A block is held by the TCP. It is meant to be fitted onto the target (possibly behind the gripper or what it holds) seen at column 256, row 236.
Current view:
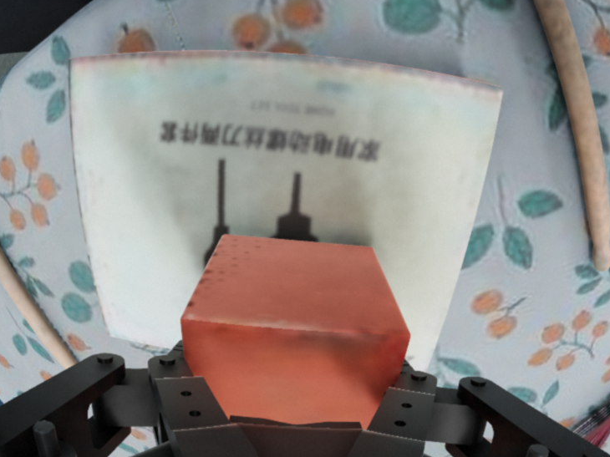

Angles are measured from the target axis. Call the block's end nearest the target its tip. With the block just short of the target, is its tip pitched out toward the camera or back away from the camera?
Back away from the camera
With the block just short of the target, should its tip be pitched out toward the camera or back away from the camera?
Out toward the camera
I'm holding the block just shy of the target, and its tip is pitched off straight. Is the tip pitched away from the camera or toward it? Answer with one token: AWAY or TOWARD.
AWAY
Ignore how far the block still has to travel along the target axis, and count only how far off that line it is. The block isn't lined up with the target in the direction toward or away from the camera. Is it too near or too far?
Too far
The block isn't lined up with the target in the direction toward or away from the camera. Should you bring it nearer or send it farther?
Nearer
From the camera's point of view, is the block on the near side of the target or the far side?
The far side.
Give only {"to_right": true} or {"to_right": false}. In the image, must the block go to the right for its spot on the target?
{"to_right": false}
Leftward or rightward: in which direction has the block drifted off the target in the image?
Rightward
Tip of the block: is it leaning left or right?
Left.
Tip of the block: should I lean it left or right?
Right.
